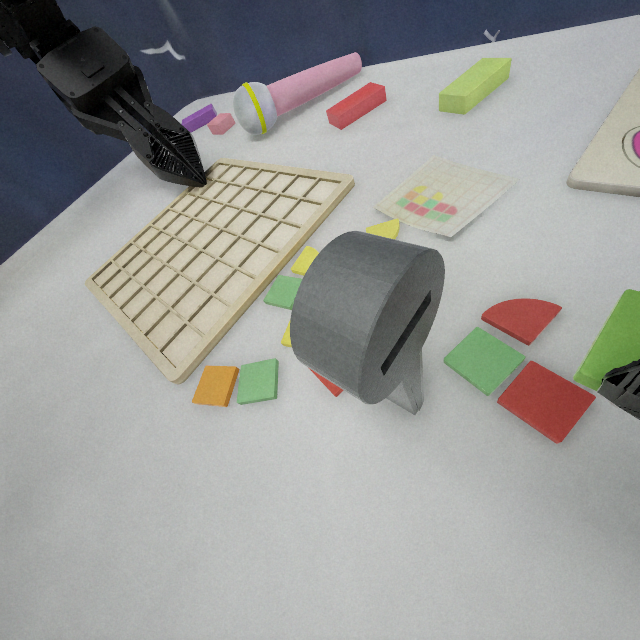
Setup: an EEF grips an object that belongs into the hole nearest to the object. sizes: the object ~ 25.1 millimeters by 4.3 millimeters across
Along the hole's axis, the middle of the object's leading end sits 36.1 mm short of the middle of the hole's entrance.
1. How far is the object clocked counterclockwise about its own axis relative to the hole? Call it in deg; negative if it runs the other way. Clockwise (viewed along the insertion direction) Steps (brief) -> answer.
Across its leading end, its midline runs from (574, 376) to (622, 293)
Matched to the hole, that would run from (573, 377) to (623, 291)
So it's rolled about 3° clockwise
Final answer: -3

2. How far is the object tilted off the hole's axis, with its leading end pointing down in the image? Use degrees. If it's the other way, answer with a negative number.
-4

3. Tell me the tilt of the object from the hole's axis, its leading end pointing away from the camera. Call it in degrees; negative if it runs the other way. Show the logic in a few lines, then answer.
If it were straight, the object would be seen about 98° from end-on
It's seen about 94° from end-on
Its back end leans 98 - 94 = 4° towards the camera, so its leading end points away from the camera
Final answer: 4

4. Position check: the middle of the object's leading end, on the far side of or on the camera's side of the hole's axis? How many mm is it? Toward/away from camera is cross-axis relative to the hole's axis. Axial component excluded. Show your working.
Leading end at (599, 332), hole at (407, 332)
Gap along the axis ≈ 36.1 mm
Pushed straight in, it lands at (437, 282)
Its miss has a component of 8.3 px away from the camera
Scale that way ≈ 1.06 px/mm
Offset = 8.3 / 1.06 = 7.8 mm
Final answer: 7.8 mm to the far side
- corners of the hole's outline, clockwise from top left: (430, 289), (431, 301), (383, 376), (380, 367)
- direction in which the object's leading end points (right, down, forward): [-0.68, -0.43, 0.59]
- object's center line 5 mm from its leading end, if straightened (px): (630, 342)
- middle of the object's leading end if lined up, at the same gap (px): (570, 401)
